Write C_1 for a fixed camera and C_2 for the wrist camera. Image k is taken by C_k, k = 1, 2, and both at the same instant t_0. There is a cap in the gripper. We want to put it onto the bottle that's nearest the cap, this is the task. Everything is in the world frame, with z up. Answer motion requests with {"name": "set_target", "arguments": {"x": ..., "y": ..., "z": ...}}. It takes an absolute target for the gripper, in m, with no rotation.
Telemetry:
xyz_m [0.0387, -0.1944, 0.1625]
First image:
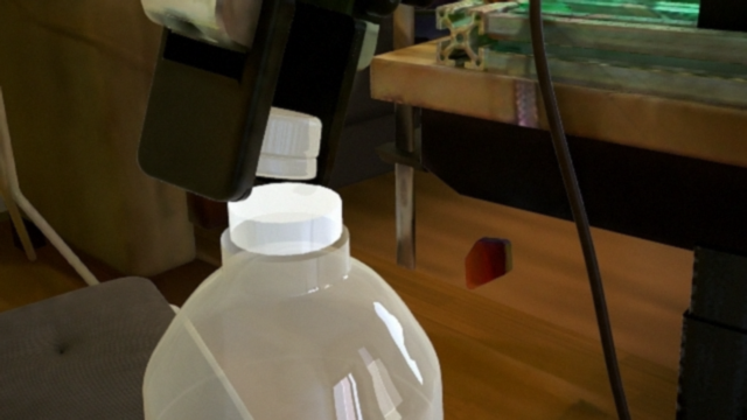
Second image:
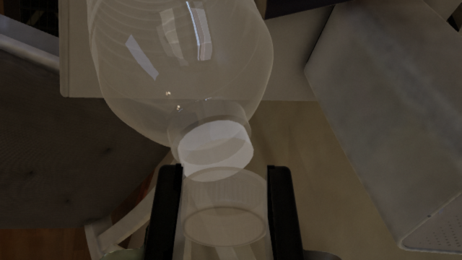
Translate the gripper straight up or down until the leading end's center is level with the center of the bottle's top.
{"name": "set_target", "arguments": {"x": 0.0387, "y": -0.1944, "z": 0.1563}}
